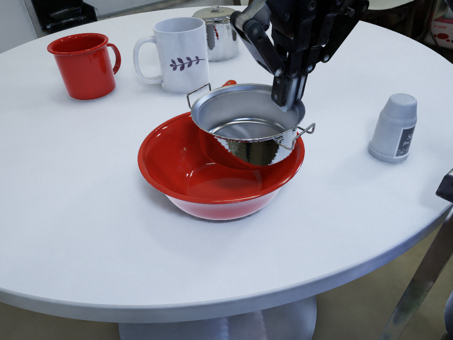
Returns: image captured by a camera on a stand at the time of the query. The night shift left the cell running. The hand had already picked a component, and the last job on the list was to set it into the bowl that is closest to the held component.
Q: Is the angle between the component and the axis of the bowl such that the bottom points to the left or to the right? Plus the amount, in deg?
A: 0°
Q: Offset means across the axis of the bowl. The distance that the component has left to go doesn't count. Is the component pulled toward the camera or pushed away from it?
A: pulled
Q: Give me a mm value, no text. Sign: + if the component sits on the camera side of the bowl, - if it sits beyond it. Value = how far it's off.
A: 8.8
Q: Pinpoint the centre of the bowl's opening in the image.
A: x=220, y=145
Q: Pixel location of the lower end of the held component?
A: x=247, y=144
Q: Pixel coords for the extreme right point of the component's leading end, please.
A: x=291, y=142
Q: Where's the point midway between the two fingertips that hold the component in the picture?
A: x=284, y=105
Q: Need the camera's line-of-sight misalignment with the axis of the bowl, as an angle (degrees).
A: 55
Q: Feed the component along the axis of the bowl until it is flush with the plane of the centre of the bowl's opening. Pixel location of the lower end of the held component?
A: x=247, y=149
